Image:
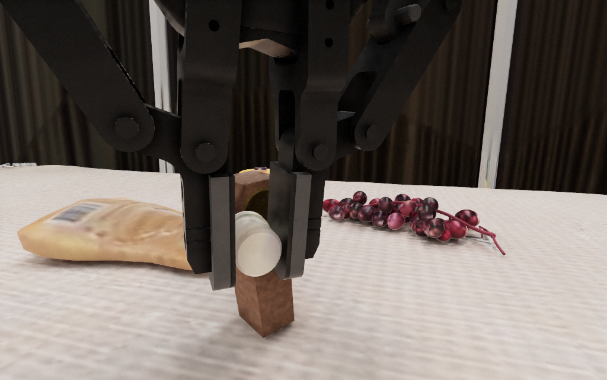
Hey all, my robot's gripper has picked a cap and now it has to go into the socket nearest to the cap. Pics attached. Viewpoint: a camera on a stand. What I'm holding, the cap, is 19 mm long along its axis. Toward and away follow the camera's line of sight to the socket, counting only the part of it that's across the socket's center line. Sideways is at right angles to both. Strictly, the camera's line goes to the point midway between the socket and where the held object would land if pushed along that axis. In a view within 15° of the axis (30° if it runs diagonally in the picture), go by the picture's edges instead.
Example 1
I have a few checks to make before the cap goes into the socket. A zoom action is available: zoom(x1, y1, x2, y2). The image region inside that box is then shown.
zoom(110, 90, 360, 340)
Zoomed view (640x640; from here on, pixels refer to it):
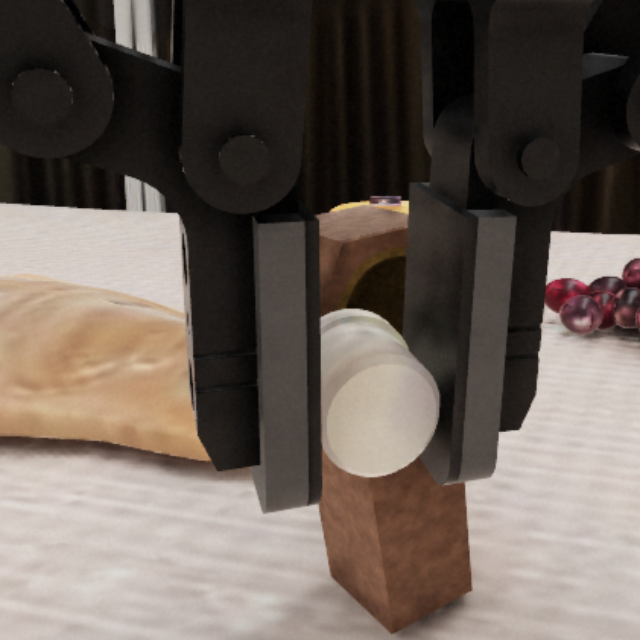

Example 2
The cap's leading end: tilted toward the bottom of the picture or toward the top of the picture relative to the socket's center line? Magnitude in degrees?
11 deg up

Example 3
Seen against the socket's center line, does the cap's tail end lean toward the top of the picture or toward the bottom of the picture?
down

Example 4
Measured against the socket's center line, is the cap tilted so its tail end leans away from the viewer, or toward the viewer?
toward

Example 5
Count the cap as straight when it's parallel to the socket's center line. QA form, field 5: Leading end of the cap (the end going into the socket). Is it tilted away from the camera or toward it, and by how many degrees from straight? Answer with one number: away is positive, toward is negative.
11°

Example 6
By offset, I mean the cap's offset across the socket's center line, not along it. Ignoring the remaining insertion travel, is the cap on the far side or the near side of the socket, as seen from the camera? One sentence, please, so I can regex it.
It is on the near side.

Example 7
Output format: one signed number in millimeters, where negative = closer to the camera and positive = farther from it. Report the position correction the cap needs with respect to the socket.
16

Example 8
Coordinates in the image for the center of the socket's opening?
(400,319)

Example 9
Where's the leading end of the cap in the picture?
(347,367)

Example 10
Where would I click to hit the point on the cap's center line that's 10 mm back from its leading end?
(364,393)

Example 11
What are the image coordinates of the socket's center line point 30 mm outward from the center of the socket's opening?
(508,362)

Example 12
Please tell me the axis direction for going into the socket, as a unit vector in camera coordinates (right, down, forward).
[-0.61, -0.15, 0.78]

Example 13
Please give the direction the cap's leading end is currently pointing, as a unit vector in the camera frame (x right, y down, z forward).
[-0.39, -0.25, 0.89]

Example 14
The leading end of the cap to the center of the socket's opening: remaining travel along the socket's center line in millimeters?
16 mm

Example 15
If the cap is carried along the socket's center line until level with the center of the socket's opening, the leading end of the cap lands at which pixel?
(298,341)
